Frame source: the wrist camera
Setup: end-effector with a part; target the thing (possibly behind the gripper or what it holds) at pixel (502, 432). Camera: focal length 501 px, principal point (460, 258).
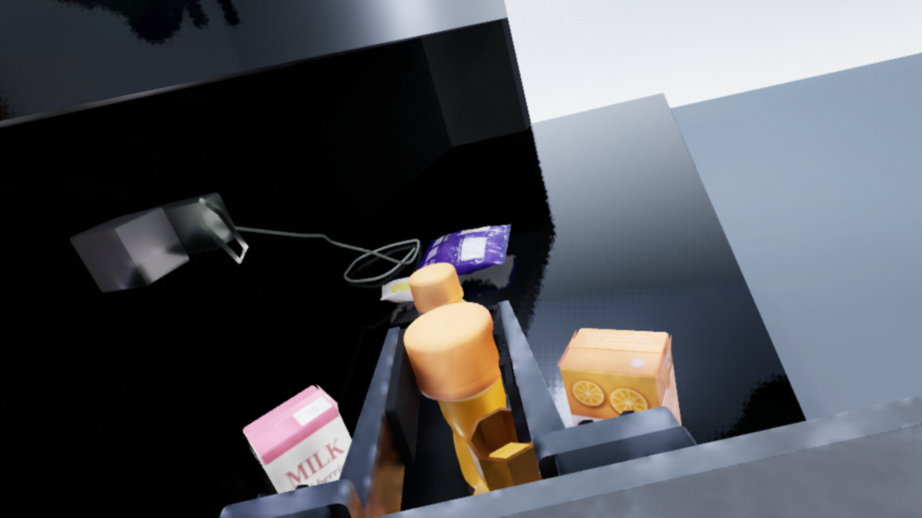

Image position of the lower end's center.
(461, 371)

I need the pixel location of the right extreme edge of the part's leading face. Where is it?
(504, 356)

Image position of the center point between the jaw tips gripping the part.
(455, 340)

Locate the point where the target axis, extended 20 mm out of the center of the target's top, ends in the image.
(487, 385)

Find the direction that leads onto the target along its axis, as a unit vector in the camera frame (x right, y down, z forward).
[0.27, 0.89, 0.37]

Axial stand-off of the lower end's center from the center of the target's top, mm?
21.3 mm

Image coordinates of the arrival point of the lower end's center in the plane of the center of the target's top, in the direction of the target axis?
(477, 418)

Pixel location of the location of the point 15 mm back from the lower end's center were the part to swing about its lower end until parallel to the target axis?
(449, 334)

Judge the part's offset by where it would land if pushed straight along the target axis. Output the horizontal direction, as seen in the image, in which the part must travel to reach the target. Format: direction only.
right

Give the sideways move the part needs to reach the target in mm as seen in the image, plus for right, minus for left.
+6.8 mm

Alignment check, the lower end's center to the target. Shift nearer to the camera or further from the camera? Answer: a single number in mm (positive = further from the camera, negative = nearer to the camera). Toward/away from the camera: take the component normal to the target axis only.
-10.7

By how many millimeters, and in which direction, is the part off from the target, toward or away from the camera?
10.7 mm away from the camera

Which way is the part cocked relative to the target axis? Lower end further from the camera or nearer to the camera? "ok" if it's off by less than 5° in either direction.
ok

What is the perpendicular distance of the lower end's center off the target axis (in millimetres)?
12.7 mm

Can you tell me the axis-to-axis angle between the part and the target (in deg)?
1°
